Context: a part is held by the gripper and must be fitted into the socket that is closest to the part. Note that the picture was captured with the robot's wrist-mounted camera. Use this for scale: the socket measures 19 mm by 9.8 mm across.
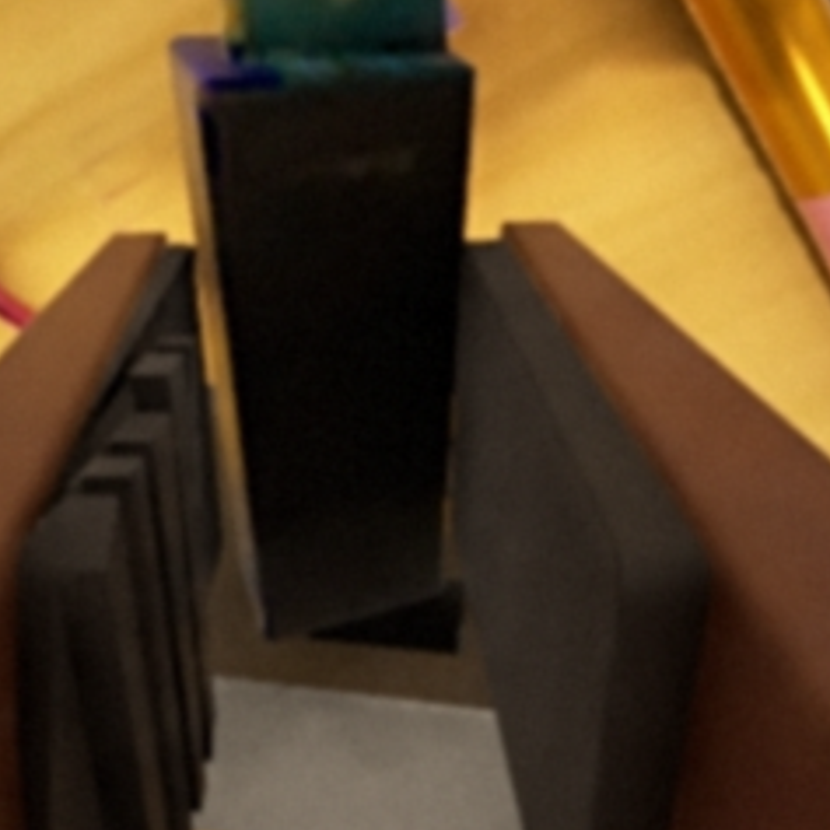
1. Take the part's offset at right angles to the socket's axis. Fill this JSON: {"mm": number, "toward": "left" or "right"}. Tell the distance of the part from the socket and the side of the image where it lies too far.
{"mm": 4, "toward": "left"}

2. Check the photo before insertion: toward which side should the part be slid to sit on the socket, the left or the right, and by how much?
The right, 4 mm

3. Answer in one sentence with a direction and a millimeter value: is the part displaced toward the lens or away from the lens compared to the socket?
It is displaced 6 mm toward the lens.

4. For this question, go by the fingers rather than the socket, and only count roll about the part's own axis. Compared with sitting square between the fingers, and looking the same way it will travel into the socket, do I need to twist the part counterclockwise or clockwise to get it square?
clockwise

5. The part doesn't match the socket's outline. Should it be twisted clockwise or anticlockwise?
clockwise

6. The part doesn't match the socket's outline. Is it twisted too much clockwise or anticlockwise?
anticlockwise
